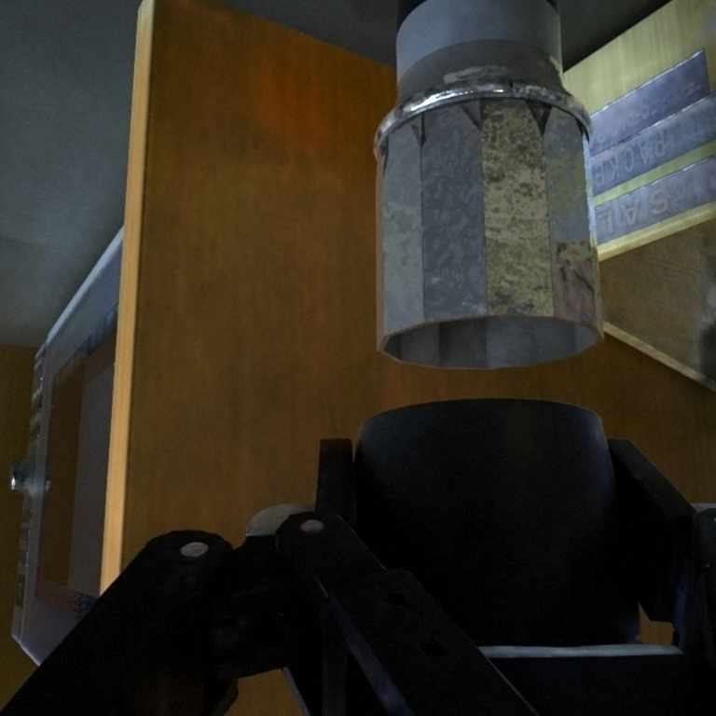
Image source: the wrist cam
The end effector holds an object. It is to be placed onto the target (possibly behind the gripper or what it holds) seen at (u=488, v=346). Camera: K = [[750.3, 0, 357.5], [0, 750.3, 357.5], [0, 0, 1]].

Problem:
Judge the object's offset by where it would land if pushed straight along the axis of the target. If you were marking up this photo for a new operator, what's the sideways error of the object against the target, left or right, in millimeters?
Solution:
Left, 3.2 mm
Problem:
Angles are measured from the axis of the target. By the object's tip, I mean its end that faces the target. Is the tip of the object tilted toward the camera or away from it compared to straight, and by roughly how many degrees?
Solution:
Away from the camera, 3°
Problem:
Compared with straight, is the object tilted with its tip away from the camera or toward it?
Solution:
It's tilted with its tip away from the camera.
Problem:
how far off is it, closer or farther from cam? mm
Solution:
closer, 3.8 mm
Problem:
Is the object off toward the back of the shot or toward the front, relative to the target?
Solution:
Toward the front
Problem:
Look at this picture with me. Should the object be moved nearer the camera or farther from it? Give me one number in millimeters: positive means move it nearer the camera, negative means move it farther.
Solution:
-3.8 mm
